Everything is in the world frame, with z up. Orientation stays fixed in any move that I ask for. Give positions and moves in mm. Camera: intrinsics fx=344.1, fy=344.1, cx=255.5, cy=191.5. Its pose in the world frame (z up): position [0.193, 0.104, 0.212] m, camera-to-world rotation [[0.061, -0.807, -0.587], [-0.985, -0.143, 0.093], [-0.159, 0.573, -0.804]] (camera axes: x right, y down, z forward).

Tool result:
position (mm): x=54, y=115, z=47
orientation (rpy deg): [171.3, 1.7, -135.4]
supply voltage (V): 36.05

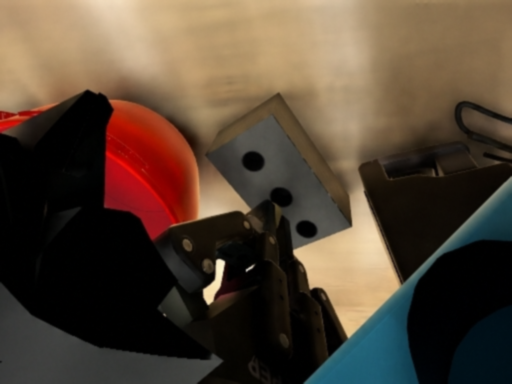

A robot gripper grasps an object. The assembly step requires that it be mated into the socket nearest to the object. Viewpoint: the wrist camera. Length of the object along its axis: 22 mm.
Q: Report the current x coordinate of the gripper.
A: 54 mm
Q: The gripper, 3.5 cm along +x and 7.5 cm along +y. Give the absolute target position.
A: x=89, y=190, z=47
